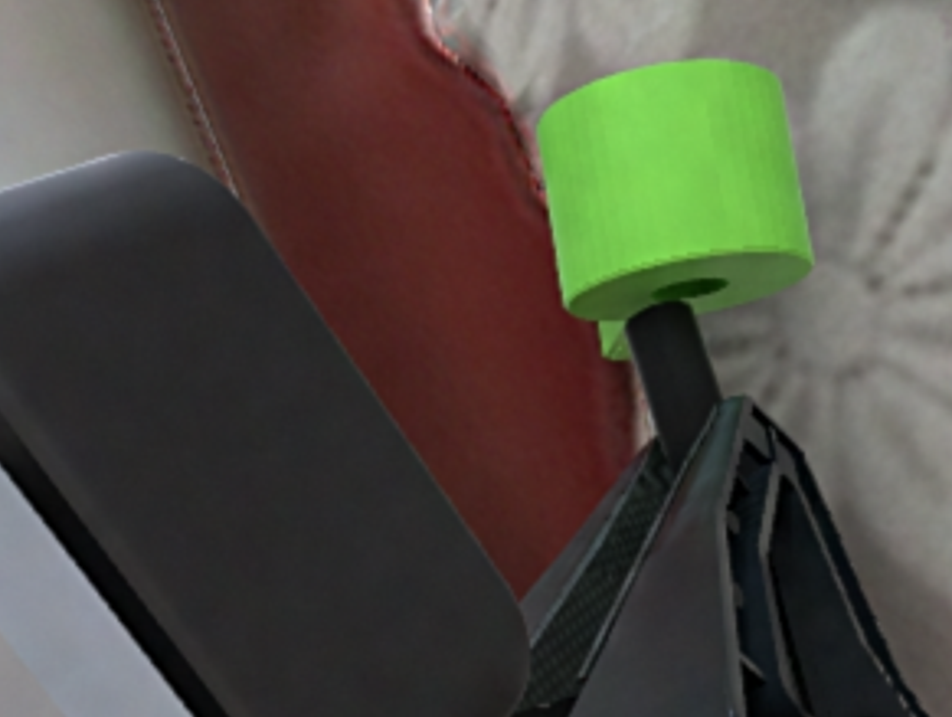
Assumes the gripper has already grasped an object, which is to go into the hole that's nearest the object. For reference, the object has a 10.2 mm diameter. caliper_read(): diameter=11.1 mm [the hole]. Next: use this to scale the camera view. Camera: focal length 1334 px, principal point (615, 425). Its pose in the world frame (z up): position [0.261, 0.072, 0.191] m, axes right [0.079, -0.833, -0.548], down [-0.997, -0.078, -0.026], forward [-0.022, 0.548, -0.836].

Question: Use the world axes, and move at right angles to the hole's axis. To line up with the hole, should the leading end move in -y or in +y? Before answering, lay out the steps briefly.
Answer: Move right ≈ 4.9 mm, along [0.25, -0.84, -0.49]
Move away from the camera ≈ -2.8 mm, along [-0.14, 0.47, -0.87]
y: 4.9 × -0.84 + -2.8 × 0.47 = -5.4 mm
=> -y
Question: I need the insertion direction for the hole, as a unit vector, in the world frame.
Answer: [0.96, 0.28, 0.00]
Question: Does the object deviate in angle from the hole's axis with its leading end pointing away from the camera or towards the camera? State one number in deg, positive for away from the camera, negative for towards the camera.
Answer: +13
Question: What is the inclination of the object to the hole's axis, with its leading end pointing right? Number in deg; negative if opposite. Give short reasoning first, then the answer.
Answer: Leading end at (658, 319)
10 mm back along its center line: (679, 382)
If it were straight, that would be at (670, 389)
The difference has a component of 10.5 px right
At about 7.29 px/mm, that's 10.5 / 7.29 = 1.4 mm
Its rear end leans asin(1.4 / 10) = 8° that way, so its leading end points left
=> -8
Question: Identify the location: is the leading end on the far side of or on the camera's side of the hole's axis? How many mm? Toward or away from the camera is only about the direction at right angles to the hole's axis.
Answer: Far side, 2.8 mm
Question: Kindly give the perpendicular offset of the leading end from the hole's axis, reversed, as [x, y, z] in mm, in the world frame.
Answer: [1.6, -5.4, 0.0]
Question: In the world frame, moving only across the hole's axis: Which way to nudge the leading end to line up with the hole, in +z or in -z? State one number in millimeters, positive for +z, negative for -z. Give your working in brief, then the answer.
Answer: Move right ≈ 4.9 mm, along [0.25, -0.84, -0.49]
Move away from the camera ≈ -2.8 mm, along [-0.14, 0.47, -0.87]
z: 4.9 × -0.49 + -2.8 × -0.87 = 0.0 mm
=> 0.0
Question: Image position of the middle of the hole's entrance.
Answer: (689, 289)
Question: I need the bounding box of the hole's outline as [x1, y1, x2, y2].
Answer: [649, 277, 729, 300]
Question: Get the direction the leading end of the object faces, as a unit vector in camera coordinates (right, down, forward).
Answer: [-0.28, -0.89, 0.35]
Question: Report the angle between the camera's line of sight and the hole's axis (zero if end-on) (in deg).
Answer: 77°
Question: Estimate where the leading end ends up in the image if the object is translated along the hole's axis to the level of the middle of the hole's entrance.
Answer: (655, 300)
